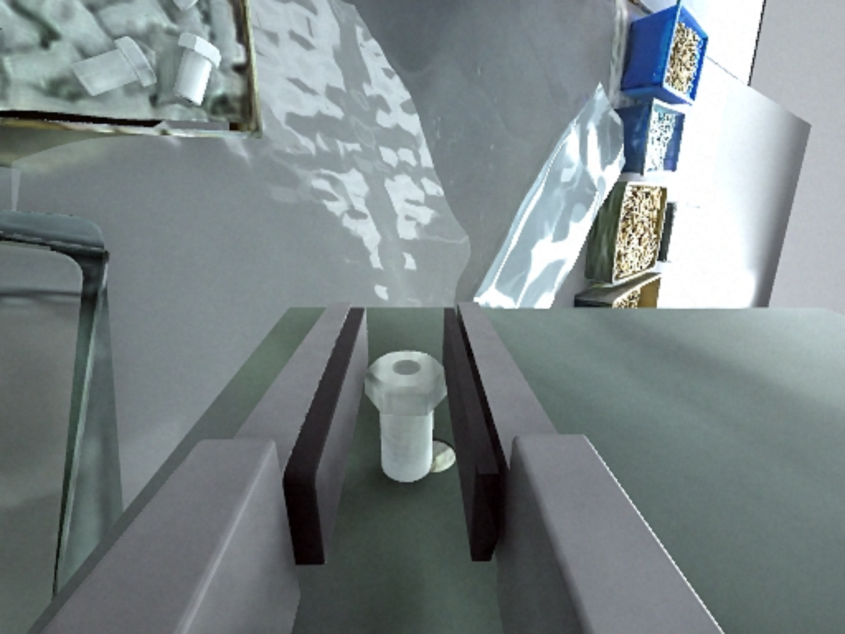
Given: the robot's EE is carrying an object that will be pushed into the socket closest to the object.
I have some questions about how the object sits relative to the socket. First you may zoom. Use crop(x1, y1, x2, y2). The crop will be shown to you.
crop(300, 320, 530, 550)
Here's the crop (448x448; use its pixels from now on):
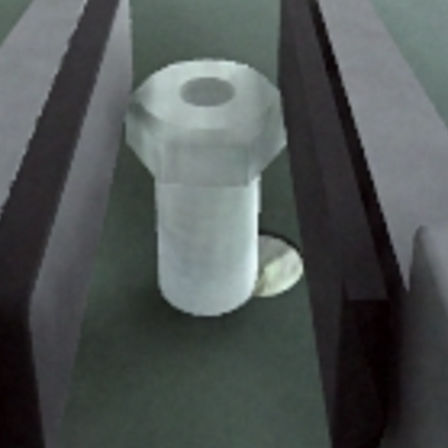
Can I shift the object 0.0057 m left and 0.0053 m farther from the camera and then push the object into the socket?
No. That move goes the wrong way. Shift the object 0.0057 m right and 0.0053 m farther from the camera. Then push it straight in.
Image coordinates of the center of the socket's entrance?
(256, 261)
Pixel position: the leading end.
(207, 282)
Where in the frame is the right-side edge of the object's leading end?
(256, 282)
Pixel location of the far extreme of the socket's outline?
(255, 229)
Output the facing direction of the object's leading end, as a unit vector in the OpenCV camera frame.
[-0.01, 0.92, 0.40]
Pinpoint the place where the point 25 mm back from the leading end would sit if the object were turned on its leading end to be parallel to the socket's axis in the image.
(204, 91)
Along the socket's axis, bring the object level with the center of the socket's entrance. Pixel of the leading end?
(208, 294)
